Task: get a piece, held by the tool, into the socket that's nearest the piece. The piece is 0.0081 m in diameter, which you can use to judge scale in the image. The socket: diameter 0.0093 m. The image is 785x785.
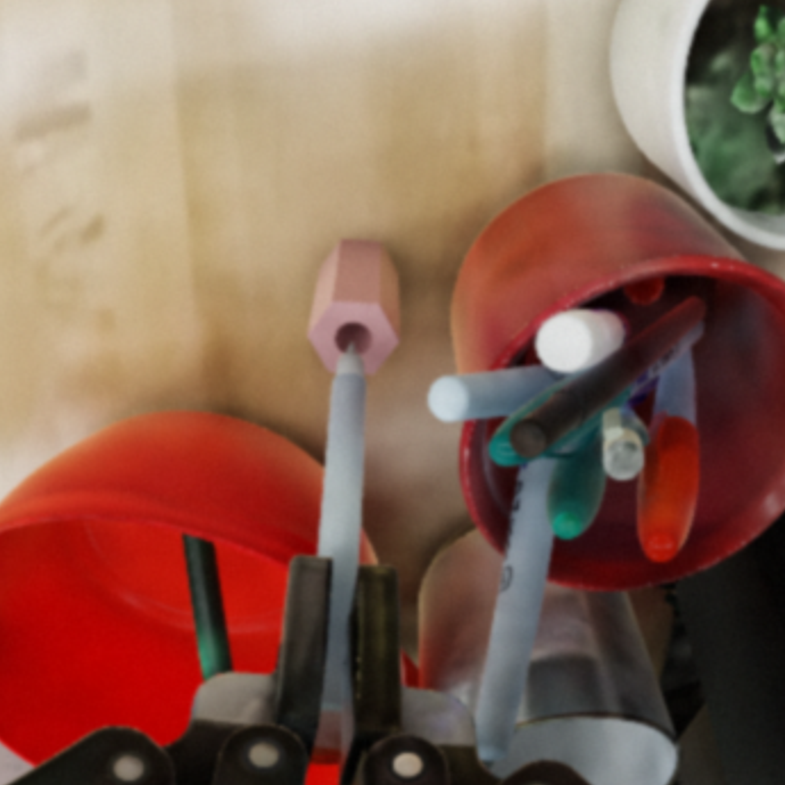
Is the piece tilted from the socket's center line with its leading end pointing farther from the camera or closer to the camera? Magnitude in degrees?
Closer, 18 degrees
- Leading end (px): [352, 342]
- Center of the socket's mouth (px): [353, 338]
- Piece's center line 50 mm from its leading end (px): [341, 512]
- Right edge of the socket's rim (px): [372, 340]
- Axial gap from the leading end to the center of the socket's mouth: 1.4 mm
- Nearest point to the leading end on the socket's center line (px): [353, 341]
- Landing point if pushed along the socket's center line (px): [352, 339]
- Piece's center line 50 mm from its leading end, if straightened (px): [341, 458]
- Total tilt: 18 degrees
